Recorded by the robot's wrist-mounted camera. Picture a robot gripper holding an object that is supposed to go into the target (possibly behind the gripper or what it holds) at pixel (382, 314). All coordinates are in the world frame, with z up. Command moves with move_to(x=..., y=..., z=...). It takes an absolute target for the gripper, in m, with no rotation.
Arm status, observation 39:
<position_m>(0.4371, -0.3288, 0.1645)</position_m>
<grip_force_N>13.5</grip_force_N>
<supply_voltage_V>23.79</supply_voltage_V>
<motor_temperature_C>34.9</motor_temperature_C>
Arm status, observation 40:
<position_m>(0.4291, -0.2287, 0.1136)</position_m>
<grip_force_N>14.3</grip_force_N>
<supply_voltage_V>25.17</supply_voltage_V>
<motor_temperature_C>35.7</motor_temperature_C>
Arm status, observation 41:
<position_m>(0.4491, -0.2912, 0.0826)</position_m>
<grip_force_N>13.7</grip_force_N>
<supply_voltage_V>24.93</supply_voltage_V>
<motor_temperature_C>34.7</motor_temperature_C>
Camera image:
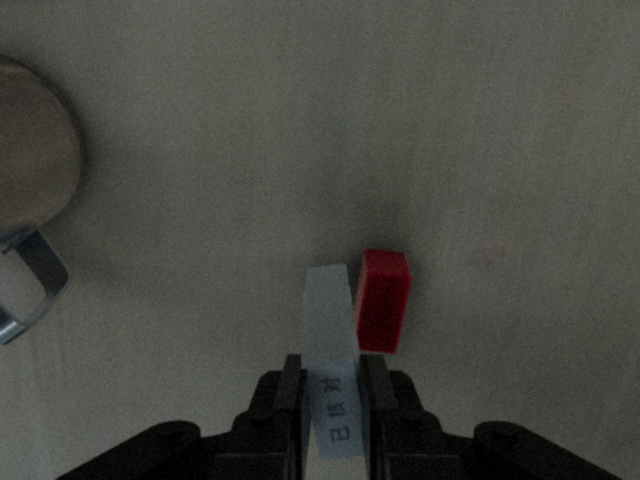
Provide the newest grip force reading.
13.7 N
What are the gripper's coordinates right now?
(0.4491, -0.2912, 0.0826)
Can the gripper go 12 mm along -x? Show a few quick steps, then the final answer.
Now at (0.4491, -0.2912, 0.0826)
Move by (-0.0120, 0.0000, 0.0000)
x: 0.4491 - 0.0120 = 0.4371
y: -0.2912 + 0.0000 = -0.2912
z: 0.0826 + 0.0000 = 0.0826
So: move_to(x=0.4371, y=-0.2912, z=0.0826)
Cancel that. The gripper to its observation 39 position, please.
move_to(x=0.4371, y=-0.3288, z=0.1645)
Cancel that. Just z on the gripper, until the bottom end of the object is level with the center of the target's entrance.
move_to(x=0.4491, y=-0.2912, z=0.0796)
